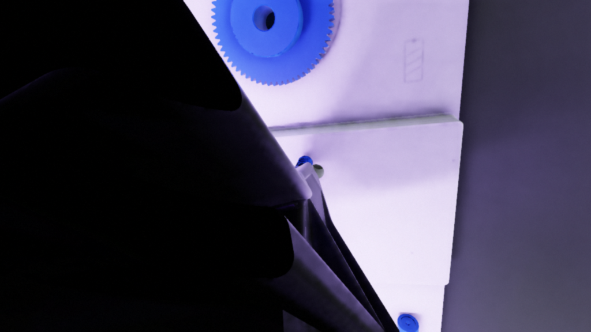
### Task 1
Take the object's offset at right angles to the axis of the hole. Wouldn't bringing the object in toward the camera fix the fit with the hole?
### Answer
No
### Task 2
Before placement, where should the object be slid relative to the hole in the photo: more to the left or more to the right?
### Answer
It should be slid more to the right.
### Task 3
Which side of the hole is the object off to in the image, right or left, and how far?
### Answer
Left, 7.5 mm
